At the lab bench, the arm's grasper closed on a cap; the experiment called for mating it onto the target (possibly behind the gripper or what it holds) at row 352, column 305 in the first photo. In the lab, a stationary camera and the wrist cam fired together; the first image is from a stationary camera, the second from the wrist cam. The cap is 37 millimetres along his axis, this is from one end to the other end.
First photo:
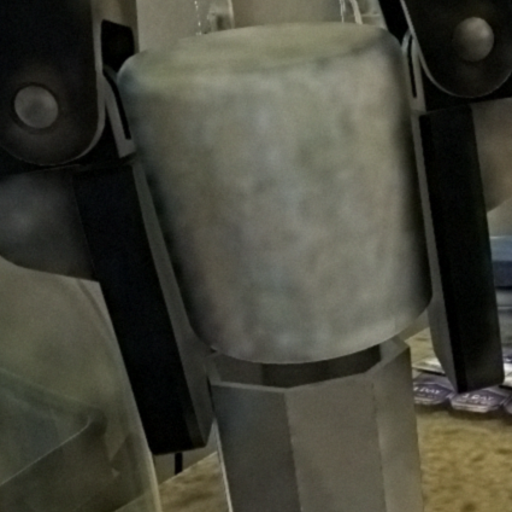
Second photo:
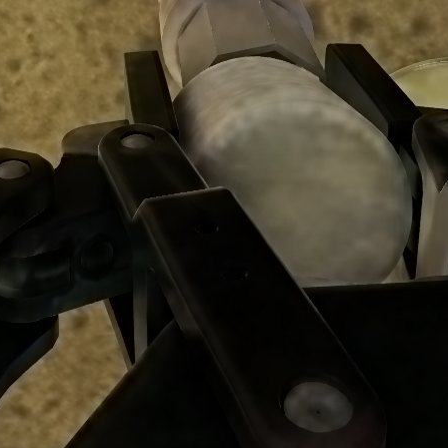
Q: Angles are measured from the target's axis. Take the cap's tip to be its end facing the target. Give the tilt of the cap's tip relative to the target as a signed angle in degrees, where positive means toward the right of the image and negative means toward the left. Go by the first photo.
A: +3.8°
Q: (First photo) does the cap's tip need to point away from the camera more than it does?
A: no
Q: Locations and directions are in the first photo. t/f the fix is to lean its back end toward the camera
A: false
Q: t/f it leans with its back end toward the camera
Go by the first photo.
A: true
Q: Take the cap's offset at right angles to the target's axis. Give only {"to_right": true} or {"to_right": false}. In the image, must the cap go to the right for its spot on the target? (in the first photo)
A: {"to_right": false}
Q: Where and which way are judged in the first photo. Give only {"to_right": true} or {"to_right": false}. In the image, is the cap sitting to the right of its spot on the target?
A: {"to_right": true}
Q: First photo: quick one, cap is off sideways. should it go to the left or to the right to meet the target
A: to the left
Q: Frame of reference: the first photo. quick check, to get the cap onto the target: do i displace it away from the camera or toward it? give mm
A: toward the camera, 3 mm
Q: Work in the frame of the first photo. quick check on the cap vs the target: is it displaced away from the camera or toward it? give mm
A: away from the camera, 3 mm
